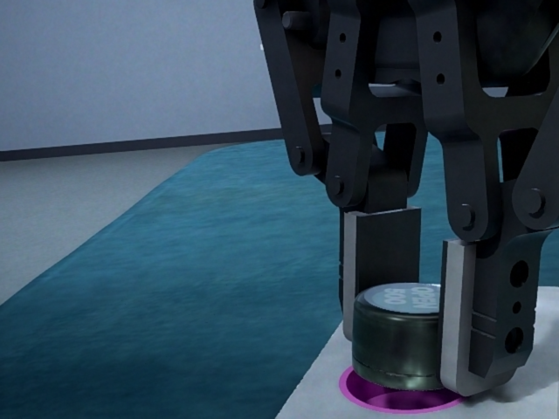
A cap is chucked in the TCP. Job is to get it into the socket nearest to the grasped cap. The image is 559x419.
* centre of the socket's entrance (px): (408, 379)
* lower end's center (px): (408, 366)
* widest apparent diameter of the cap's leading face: 116 px
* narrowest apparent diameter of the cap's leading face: 45 px
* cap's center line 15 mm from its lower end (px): (410, 312)
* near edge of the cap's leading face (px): (410, 391)
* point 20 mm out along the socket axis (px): (403, 308)
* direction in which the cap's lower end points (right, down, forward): [0.00, 0.98, 0.21]
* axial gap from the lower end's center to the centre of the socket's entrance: 3.7 mm
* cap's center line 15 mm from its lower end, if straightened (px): (405, 312)
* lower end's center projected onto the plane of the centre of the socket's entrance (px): (409, 380)
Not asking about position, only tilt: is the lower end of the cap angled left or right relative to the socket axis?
left
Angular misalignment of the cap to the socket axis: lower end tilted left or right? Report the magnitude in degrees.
left, 5.3°
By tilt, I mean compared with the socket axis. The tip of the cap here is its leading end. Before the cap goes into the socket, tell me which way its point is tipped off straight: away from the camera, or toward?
Toward
